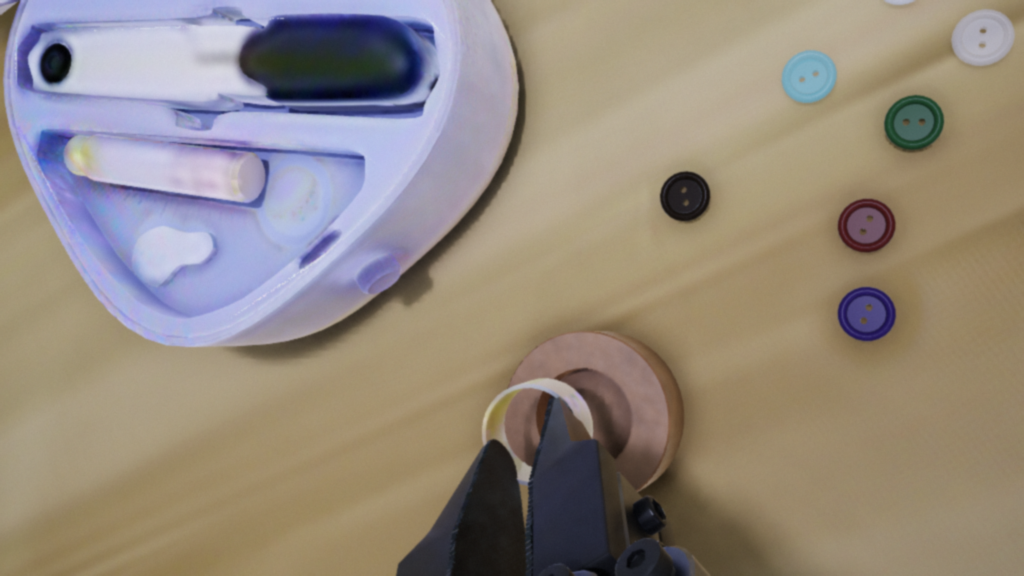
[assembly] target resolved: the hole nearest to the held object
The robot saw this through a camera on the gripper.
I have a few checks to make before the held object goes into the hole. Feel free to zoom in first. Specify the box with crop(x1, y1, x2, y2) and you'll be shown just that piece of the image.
crop(420, 320, 660, 560)
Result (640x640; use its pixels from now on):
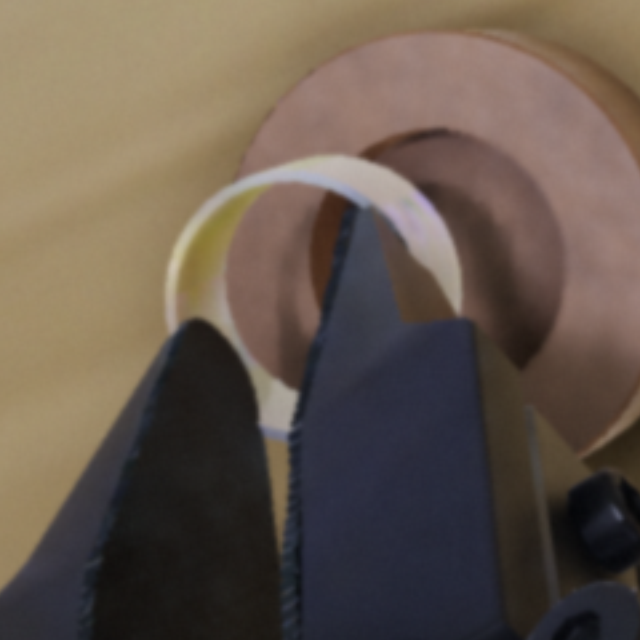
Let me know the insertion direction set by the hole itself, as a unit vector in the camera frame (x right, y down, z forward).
[0.38, 0.05, 0.92]
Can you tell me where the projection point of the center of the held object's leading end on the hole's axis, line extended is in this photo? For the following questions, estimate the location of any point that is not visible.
(357, 283)
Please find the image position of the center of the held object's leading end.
(336, 284)
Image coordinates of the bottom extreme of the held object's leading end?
(371, 410)
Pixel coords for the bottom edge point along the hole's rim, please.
(470, 395)
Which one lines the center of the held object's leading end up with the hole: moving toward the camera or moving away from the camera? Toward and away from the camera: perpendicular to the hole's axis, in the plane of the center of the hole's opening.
toward
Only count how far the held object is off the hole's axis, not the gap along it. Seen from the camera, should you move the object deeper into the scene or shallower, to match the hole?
Shallower
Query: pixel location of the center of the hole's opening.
(435, 263)
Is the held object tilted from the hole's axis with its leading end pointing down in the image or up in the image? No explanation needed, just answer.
up
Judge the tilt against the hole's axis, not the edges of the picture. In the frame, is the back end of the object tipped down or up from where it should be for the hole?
down
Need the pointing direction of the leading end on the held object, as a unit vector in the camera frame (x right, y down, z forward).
[0.32, 0.00, 0.95]
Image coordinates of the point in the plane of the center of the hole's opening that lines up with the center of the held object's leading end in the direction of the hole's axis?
(415, 263)
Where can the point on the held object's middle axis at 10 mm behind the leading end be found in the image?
(296, 304)
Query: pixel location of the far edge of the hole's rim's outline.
(313, 294)
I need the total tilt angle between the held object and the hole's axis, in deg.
5°
